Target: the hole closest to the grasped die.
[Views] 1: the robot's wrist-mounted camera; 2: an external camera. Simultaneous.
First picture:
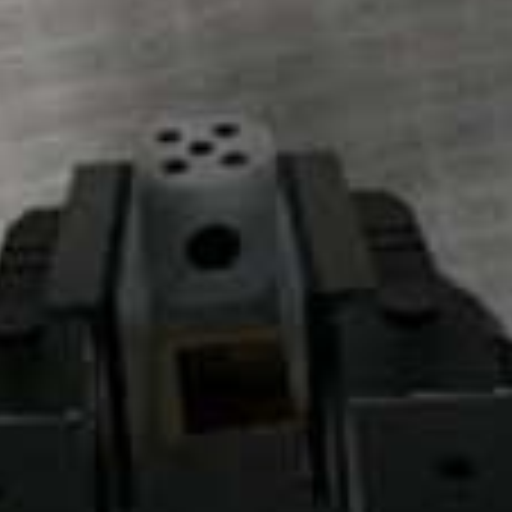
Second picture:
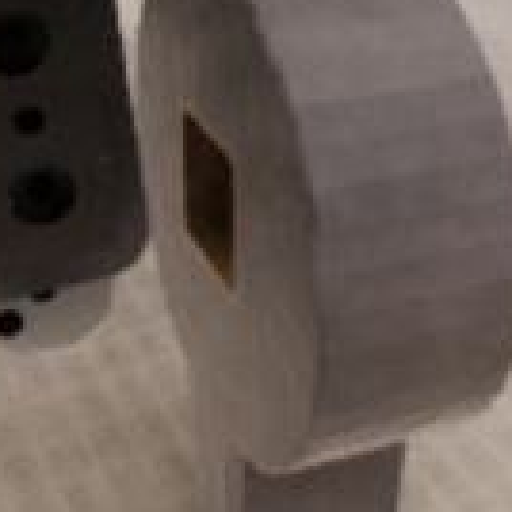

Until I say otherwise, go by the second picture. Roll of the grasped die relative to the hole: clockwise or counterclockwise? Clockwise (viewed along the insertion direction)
Counterclockwise
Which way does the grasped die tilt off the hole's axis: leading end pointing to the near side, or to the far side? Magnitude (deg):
Near side, 3°
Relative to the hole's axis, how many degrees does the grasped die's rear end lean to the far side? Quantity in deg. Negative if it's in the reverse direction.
+3
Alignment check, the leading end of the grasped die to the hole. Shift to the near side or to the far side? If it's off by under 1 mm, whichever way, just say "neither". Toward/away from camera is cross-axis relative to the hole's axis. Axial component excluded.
neither
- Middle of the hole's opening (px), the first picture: x=247, y=381
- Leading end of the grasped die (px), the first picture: x=208, y=268
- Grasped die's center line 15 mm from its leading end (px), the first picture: x=201, y=159
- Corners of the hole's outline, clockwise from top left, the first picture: x=171, y=348, x=317, y=329, x=330, y=417, x=170, y=437
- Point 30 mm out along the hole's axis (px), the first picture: x=213, y=164
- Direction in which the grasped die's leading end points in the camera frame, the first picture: [0.04, 0.90, 0.43]
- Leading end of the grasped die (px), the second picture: x=102, y=252
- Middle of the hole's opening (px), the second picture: x=207, y=197
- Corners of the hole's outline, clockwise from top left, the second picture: x=182, y=105, x=233, y=161, x=234, y=298, x=185, y=228
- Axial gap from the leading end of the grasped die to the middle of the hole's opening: 15 mm
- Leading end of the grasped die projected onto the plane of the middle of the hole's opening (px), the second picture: x=214, y=230
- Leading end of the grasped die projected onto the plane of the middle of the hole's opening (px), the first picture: x=225, y=368
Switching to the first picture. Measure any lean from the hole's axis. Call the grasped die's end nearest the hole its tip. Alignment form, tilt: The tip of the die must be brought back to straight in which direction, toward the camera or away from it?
The tip must be brought back 4° toward the camera.
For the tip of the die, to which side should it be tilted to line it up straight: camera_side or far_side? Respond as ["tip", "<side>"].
["tip", "camera_side"]
